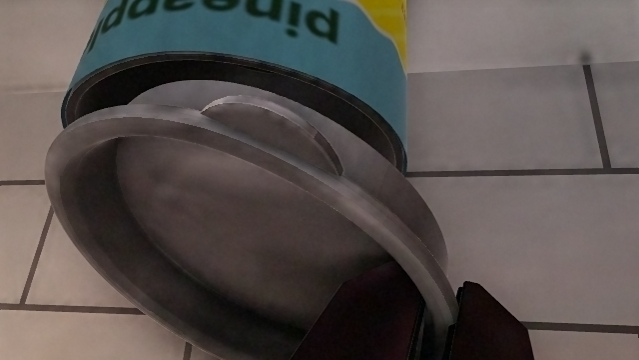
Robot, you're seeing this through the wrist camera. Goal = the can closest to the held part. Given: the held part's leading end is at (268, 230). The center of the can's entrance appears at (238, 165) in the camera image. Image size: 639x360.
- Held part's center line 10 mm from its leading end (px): (241, 279)
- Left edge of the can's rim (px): (75, 139)
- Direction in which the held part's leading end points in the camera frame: [0.35, -0.69, 0.63]
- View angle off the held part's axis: 58 degrees
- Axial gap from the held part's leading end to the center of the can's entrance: 15.5 mm
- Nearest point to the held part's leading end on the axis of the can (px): (225, 241)
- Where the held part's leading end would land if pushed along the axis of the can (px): (279, 150)
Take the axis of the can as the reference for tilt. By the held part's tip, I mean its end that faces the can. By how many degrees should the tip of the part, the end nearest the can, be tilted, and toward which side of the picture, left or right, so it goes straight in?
18° to the left
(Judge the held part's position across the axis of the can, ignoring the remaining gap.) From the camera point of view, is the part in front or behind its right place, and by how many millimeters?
In front, 8.4 mm
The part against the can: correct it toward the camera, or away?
away
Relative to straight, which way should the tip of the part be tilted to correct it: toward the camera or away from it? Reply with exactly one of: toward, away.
toward
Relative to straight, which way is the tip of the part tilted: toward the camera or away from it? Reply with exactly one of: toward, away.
away
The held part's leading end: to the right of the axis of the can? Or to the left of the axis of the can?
Right
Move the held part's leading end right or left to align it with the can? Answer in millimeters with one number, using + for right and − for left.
-7.1
